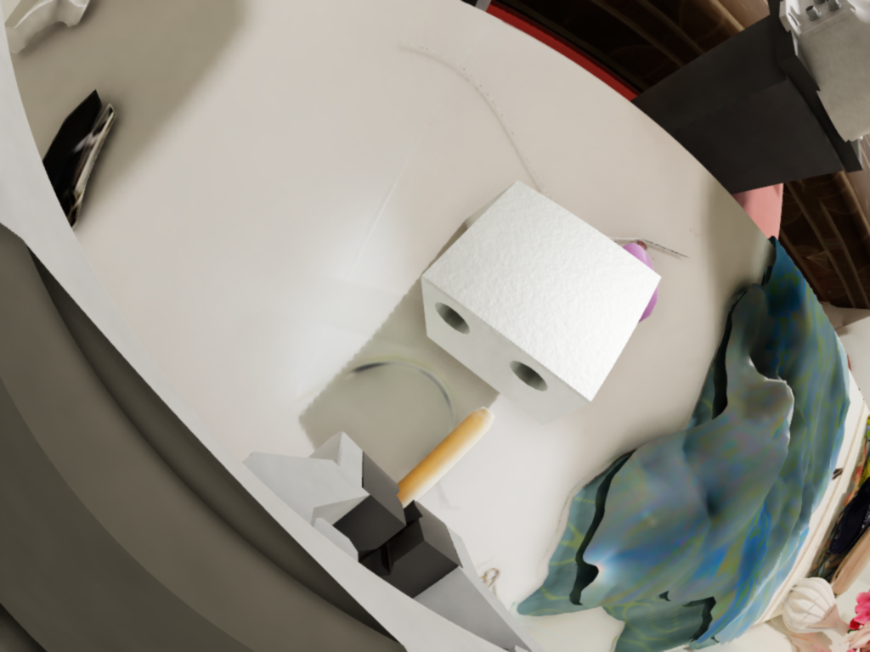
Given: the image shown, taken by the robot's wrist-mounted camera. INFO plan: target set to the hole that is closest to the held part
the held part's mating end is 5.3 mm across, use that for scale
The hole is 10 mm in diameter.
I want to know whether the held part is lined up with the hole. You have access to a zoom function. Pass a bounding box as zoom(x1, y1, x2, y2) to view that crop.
zoom(320, 310, 600, 590)
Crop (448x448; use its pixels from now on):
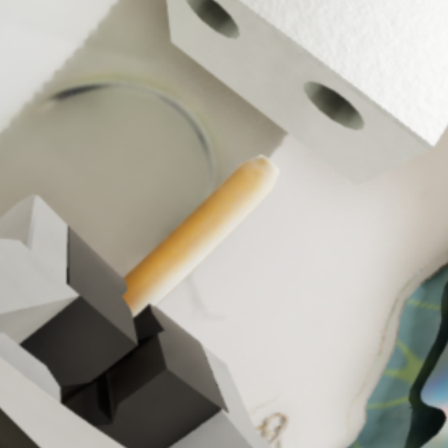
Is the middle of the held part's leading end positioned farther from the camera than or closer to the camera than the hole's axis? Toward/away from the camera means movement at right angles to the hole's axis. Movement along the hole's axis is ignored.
Closer
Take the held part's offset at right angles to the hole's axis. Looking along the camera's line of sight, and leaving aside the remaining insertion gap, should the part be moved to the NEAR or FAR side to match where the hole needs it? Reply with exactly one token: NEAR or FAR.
FAR
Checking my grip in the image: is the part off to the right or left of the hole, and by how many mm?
Left, 1.9 mm
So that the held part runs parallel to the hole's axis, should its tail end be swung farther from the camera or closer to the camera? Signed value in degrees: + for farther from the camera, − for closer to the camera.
0
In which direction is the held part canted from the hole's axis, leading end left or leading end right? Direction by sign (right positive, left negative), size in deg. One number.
5
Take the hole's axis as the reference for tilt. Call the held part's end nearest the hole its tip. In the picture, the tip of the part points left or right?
right
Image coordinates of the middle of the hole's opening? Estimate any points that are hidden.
(333, 106)
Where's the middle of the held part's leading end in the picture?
(270, 163)
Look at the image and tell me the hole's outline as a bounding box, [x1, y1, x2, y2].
[303, 81, 363, 129]
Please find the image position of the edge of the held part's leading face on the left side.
(257, 151)
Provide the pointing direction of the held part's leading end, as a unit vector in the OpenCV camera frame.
[0.71, -0.66, 0.26]
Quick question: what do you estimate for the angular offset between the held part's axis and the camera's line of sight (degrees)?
79
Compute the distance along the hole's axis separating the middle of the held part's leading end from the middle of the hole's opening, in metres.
0.0117
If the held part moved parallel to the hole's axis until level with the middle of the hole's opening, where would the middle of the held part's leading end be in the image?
(324, 93)
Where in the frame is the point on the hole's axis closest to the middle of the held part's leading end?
(280, 175)
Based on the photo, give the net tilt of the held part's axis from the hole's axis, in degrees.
5
